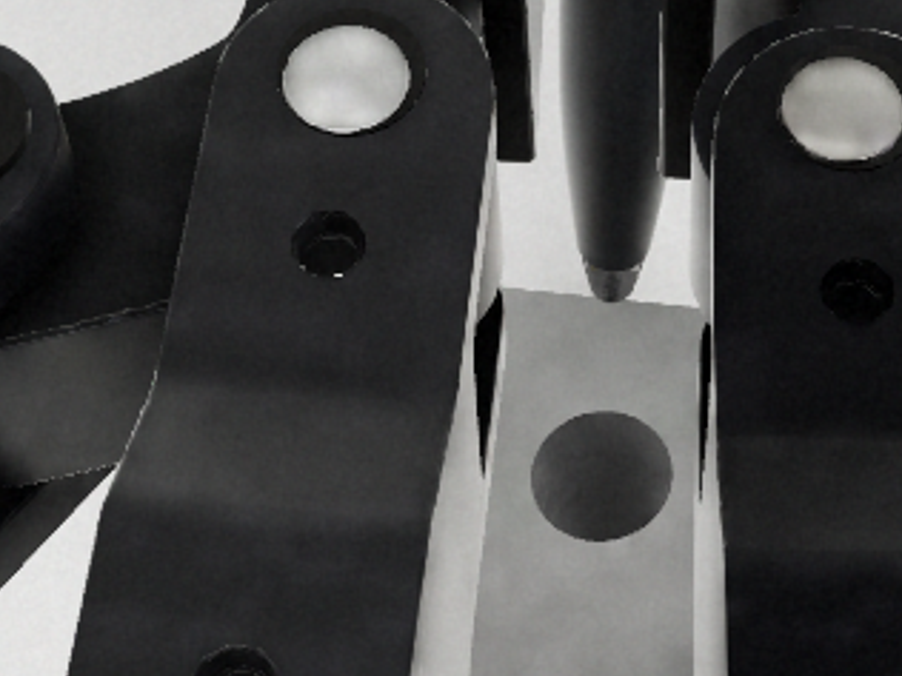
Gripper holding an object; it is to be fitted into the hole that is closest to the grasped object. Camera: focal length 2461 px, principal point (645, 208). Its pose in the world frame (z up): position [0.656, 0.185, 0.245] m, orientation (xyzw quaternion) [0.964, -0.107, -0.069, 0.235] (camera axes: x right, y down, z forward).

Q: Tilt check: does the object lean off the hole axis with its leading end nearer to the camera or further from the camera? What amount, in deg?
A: 3 deg nearer
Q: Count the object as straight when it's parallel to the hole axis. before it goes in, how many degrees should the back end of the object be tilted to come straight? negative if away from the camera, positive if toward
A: +3°
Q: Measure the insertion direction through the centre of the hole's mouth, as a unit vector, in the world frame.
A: [-0.18, -0.83, -0.53]
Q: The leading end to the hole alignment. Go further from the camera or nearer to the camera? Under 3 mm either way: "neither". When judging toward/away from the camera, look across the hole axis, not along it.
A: nearer
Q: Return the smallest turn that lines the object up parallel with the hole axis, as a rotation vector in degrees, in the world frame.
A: [4, -4, 5]
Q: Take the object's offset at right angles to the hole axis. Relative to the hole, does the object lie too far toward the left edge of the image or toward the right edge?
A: It lies too far toward the right edge.
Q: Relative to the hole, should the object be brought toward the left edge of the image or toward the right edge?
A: It should be brought toward the left edge.
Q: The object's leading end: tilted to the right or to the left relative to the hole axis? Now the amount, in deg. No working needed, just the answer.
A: 7 deg left
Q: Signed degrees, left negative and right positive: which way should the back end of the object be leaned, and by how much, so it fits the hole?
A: -7°
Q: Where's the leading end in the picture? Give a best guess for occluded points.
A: (611, 288)
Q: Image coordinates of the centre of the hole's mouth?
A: (601, 475)
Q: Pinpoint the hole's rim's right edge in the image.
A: (671, 461)
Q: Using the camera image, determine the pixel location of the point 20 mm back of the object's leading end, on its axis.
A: (618, 139)
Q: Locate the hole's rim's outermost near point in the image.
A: (613, 540)
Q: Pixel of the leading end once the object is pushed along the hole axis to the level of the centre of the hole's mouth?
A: (632, 408)
